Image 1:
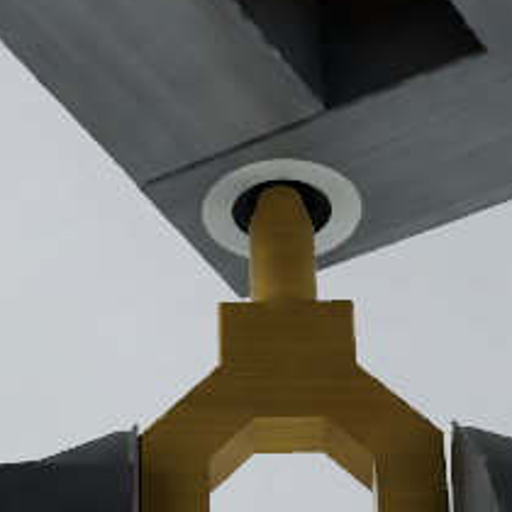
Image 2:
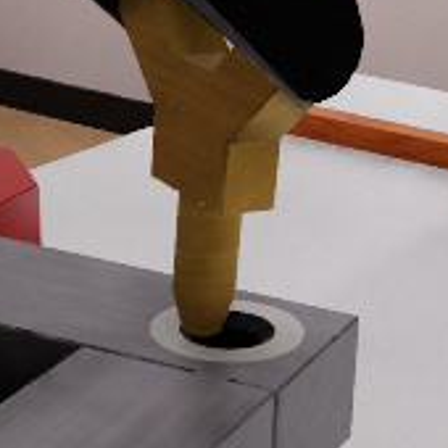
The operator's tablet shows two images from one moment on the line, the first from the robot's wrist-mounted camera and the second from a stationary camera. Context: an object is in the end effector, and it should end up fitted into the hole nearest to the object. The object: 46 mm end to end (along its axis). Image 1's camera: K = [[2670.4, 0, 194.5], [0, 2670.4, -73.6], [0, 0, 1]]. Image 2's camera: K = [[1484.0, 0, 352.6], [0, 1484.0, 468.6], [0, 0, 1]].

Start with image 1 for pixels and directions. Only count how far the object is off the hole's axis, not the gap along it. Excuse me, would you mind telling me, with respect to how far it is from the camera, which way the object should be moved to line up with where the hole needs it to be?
Farther from the camera
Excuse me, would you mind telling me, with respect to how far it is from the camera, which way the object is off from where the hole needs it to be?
Too near the camera
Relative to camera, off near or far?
Near
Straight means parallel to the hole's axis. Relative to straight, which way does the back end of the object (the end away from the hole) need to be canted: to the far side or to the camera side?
Camera side
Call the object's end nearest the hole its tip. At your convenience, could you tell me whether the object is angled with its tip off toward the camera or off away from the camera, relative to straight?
Toward
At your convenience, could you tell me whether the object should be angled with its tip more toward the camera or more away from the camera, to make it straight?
Away
